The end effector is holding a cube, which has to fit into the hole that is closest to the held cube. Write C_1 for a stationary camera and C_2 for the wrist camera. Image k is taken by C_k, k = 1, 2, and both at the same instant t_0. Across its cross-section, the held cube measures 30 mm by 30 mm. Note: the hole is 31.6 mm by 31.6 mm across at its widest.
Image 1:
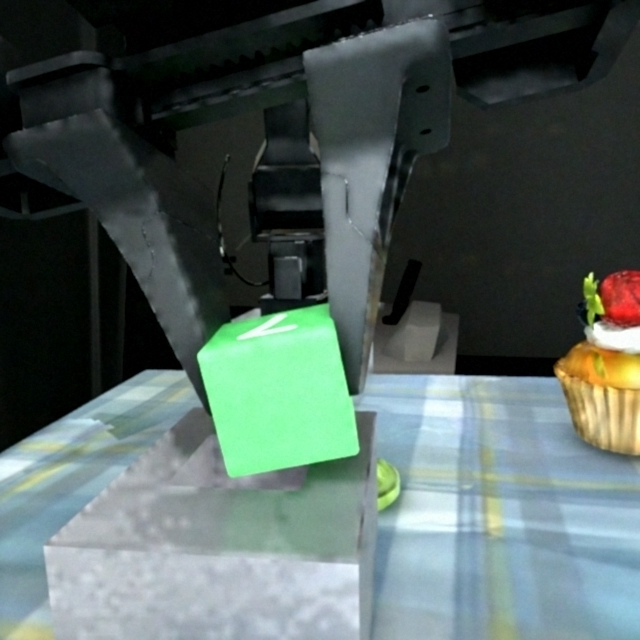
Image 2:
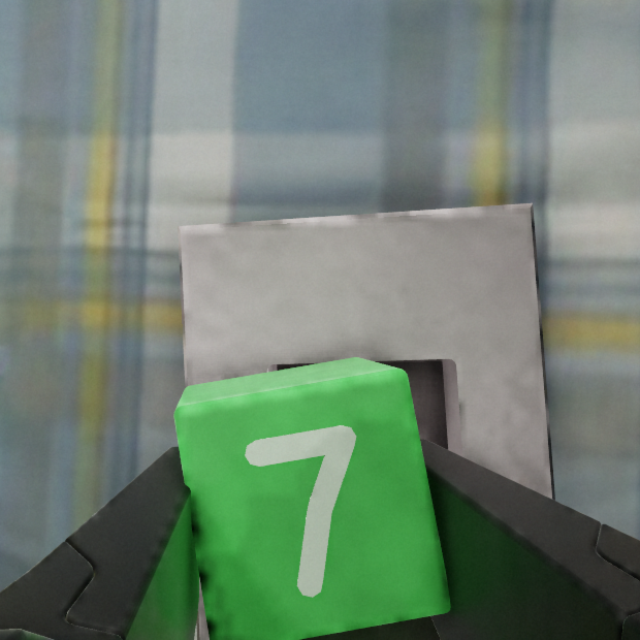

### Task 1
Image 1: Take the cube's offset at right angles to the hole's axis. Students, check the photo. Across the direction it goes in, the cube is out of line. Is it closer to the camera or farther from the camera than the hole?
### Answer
Closer

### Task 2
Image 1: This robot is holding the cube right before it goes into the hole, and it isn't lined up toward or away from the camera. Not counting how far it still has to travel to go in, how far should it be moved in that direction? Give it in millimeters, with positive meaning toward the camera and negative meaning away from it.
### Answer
-3.4 mm

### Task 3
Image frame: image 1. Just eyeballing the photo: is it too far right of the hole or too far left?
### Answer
It's too far right.

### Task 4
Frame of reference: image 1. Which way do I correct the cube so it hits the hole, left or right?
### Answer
left

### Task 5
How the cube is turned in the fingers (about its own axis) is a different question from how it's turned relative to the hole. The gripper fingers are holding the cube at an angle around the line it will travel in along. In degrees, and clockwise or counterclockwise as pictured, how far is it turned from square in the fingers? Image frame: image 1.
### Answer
8.1 degrees, counterclockwise

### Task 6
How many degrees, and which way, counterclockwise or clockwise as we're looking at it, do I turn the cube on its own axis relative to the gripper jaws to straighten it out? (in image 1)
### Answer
8.1 degrees clockwise

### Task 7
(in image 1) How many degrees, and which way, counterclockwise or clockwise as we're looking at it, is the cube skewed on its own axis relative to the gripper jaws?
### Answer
8.1 degrees counterclockwise

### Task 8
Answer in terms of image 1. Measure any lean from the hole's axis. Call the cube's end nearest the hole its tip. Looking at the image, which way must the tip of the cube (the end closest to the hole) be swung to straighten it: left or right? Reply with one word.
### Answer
left

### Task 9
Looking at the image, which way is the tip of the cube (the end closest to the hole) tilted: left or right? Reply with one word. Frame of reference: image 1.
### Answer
right

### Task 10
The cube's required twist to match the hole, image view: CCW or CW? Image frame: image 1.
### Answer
CW

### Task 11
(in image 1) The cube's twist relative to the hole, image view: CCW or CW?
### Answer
CCW

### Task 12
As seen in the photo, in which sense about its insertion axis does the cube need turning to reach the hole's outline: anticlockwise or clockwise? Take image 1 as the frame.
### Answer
clockwise
